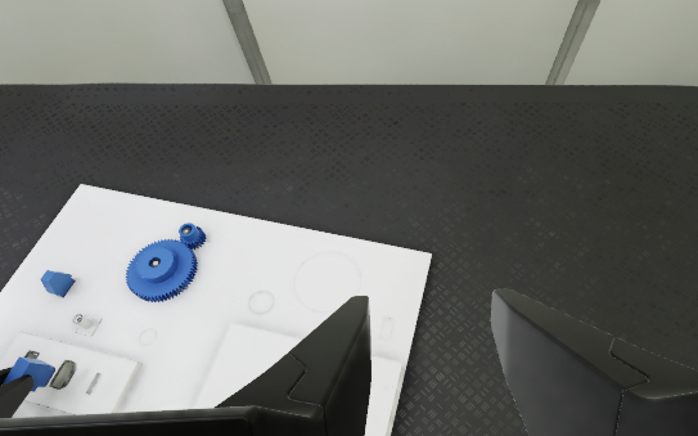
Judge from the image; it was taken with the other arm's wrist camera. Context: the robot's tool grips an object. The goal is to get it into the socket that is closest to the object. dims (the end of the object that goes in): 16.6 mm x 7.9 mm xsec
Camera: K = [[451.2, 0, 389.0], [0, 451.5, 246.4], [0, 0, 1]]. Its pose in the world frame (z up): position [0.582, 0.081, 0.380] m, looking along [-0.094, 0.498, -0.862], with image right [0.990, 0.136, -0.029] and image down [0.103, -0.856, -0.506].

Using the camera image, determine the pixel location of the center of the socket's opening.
(64, 374)
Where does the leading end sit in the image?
(47, 376)
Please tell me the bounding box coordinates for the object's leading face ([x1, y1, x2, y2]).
[38, 364, 55, 387]
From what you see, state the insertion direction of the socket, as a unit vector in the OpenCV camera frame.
[0.03, 0.51, 0.86]
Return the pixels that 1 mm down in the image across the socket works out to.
1.4
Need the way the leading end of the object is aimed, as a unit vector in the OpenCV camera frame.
[0.19, 0.35, 0.92]
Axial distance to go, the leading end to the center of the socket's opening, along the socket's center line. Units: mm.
15.9 mm
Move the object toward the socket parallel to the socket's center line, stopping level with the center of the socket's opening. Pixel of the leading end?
(60, 381)
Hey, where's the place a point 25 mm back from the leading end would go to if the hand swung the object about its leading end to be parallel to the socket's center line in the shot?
(24, 367)
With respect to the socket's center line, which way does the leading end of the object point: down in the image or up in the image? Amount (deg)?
Up, 12°
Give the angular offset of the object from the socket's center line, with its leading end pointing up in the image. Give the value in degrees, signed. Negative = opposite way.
12
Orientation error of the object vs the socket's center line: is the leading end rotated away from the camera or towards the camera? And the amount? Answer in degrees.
Towards, 6°
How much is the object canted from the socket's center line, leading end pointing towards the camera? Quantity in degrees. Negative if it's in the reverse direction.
6
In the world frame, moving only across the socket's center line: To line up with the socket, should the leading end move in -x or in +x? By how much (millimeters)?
+x, 0.3 mm
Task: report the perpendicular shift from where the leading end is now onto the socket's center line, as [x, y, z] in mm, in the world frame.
[0.3, 5.6, 0.0]
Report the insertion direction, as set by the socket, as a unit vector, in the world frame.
[0.00, 0.00, -1.00]
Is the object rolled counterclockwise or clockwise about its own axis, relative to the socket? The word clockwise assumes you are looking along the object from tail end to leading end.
Clockwise
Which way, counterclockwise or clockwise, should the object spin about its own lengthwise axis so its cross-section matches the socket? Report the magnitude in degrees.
Counterclockwise, 10°
